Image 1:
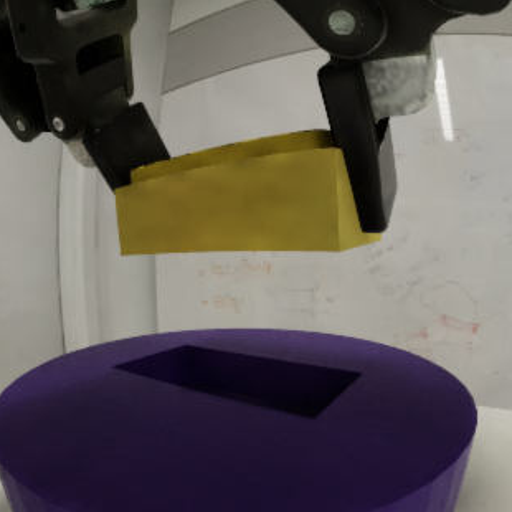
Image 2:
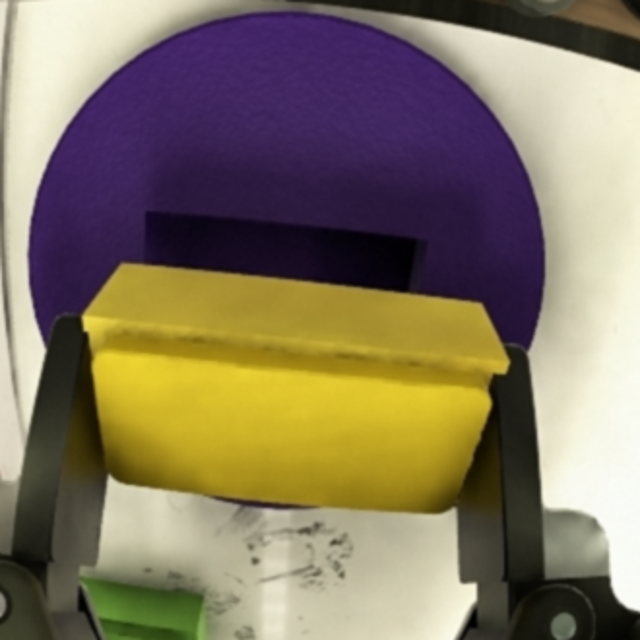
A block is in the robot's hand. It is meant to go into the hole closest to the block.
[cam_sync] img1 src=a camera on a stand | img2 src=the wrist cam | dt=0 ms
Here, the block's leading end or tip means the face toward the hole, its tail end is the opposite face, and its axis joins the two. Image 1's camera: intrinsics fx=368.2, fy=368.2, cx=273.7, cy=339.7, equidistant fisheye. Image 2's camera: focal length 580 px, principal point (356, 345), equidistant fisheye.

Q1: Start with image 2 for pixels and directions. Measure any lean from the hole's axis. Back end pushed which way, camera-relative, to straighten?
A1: Toward the camera.
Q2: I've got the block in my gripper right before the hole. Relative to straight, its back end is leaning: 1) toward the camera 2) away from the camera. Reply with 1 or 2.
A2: 2
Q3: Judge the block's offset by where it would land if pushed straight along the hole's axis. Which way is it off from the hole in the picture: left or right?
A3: Right
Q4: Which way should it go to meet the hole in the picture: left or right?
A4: Left
